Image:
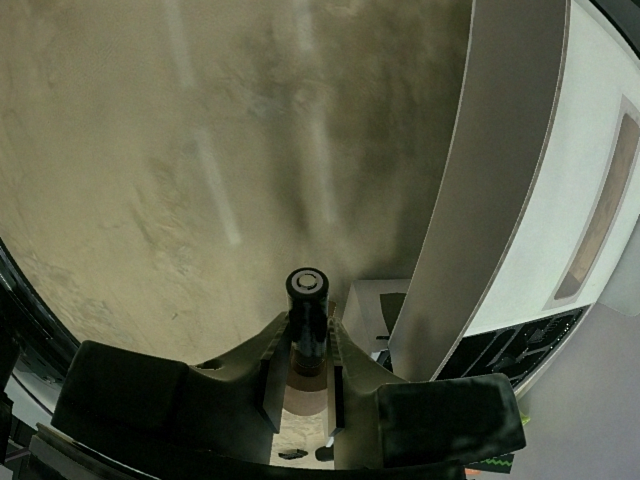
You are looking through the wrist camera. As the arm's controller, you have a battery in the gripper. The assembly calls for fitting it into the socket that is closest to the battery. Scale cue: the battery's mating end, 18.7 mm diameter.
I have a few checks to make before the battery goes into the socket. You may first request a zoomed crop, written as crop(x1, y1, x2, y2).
crop(200, 230, 360, 390)
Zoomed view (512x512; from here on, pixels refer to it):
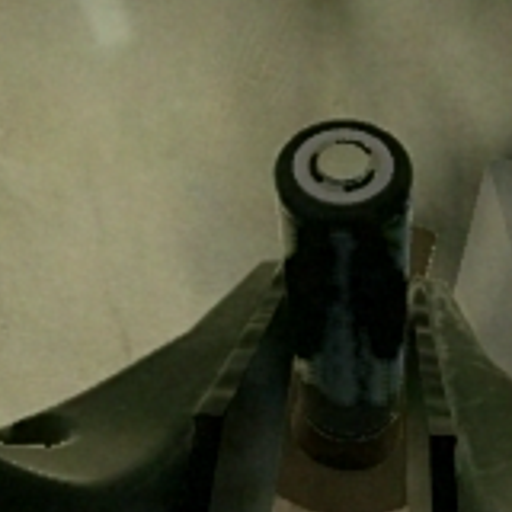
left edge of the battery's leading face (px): (300, 393)
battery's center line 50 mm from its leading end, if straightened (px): (381, 213)
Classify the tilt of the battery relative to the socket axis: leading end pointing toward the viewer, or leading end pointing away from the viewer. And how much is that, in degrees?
away, 6°
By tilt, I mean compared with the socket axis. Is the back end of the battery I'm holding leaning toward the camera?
Yes.
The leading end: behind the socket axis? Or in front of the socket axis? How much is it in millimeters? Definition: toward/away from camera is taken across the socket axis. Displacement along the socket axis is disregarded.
in front, 0.4 mm
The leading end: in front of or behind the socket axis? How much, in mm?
in front, 0.4 mm
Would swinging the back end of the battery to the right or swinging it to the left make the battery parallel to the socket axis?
right
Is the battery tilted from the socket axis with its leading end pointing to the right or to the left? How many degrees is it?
right, 5°
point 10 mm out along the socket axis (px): (352, 395)
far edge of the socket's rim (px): (355, 378)
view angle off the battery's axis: 28°
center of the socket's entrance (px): (347, 422)
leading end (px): (350, 400)
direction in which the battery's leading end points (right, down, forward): [-0.02, 0.78, 0.63]
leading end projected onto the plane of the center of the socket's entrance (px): (346, 424)
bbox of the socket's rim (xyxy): [291, 377, 402, 471]
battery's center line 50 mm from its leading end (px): (346, 236)
